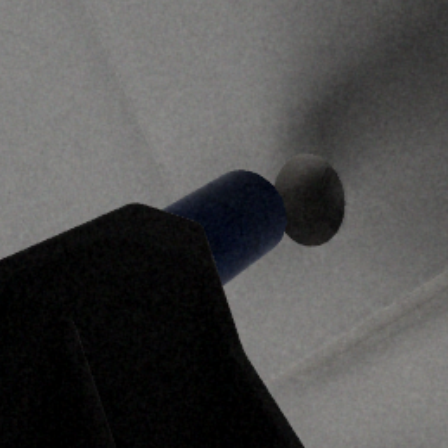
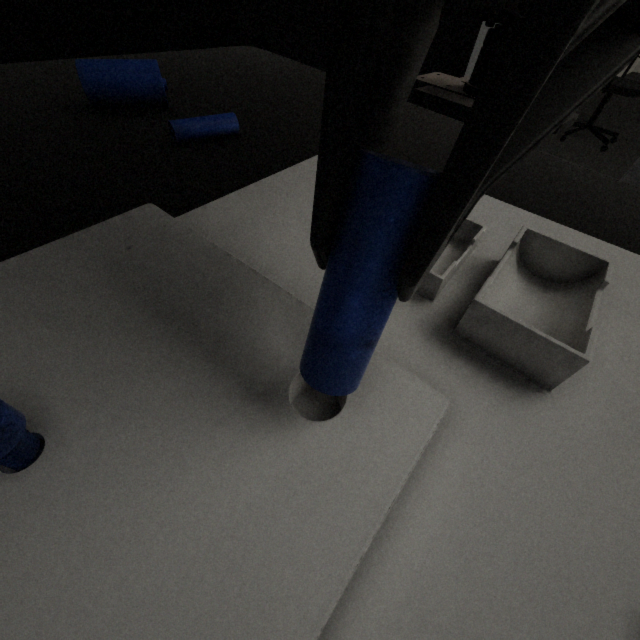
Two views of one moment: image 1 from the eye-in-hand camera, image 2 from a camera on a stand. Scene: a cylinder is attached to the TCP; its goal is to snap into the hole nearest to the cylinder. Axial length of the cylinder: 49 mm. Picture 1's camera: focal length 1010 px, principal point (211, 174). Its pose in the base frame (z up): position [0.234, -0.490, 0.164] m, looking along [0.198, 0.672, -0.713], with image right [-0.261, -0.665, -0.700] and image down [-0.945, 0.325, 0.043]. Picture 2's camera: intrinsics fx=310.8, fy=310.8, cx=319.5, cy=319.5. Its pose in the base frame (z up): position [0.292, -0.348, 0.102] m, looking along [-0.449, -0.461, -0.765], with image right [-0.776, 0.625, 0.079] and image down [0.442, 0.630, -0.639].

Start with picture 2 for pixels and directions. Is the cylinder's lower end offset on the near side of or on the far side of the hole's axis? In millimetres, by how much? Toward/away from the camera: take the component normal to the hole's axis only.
near side, 1.3 mm

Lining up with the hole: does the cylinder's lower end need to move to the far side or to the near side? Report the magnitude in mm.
far side, 1.3 mm

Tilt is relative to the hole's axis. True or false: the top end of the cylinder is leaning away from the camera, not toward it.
True

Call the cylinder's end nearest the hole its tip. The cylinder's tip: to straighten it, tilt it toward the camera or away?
Away, by 17°.

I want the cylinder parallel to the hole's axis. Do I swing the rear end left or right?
left

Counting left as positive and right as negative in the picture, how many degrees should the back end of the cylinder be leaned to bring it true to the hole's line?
6°
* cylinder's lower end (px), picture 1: (247, 211)
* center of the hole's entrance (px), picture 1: (307, 200)
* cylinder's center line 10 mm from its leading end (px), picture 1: (218, 230)
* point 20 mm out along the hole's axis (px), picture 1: (232, 207)
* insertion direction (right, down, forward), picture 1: [0.70, -0.04, 0.71]
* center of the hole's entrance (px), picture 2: (318, 392)
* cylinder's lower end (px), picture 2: (329, 373)
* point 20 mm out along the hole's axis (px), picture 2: (324, 354)
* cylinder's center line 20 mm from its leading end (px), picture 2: (352, 306)
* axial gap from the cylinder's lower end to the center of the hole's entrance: 14.0 mm
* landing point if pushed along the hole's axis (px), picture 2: (324, 397)
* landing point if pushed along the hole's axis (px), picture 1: (298, 206)

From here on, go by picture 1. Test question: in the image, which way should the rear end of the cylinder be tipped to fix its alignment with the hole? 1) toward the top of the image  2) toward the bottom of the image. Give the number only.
1

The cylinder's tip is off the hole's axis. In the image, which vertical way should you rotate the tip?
Down
